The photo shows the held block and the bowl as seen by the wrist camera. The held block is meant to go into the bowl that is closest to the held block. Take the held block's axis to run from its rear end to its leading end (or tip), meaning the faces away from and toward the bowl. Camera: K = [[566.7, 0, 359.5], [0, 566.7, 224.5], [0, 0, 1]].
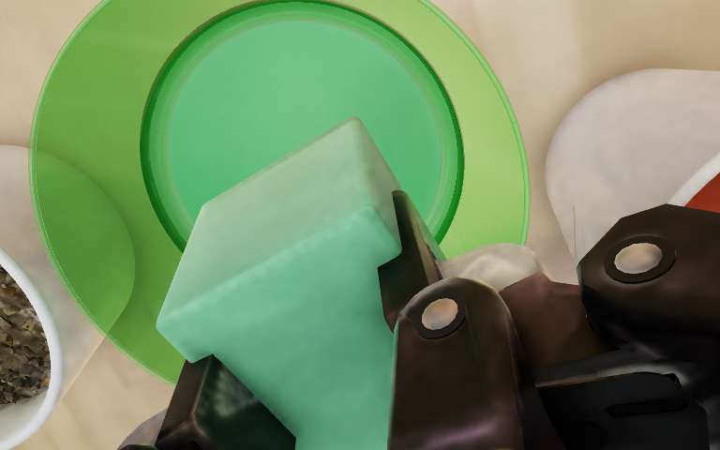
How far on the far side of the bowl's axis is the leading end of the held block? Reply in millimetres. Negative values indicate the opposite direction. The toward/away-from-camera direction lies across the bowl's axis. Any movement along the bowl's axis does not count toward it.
+5.5
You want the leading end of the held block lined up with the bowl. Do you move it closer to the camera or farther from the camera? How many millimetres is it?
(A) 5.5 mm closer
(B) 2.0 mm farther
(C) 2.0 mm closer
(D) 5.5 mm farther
A
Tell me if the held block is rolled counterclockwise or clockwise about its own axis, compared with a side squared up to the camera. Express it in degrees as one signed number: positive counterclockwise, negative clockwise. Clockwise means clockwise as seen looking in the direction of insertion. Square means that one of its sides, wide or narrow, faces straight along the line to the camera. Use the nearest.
+25.1
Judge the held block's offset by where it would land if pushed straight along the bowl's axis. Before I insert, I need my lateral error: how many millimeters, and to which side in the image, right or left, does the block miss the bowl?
24.8 mm, right
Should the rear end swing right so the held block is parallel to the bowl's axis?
No
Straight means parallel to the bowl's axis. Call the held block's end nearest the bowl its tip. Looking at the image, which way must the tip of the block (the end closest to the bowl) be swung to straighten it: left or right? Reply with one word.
right
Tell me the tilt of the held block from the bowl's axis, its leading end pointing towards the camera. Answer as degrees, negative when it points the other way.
+4.9
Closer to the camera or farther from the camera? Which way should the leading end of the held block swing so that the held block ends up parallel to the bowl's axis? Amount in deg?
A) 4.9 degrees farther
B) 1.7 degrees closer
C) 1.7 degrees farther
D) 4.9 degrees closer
A
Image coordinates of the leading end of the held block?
(370, 289)
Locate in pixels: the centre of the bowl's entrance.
(276, 220)
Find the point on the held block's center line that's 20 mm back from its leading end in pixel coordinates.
(376, 350)
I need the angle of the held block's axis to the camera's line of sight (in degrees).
35.9
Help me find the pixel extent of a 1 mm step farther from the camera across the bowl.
3.8
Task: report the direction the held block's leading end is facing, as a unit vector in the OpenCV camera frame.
[-0.05, -0.49, 0.87]
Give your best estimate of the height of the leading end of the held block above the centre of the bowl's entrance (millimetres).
12.3
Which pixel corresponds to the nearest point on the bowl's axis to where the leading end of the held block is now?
(266, 241)
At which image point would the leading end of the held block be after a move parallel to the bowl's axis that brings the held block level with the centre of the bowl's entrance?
(371, 265)
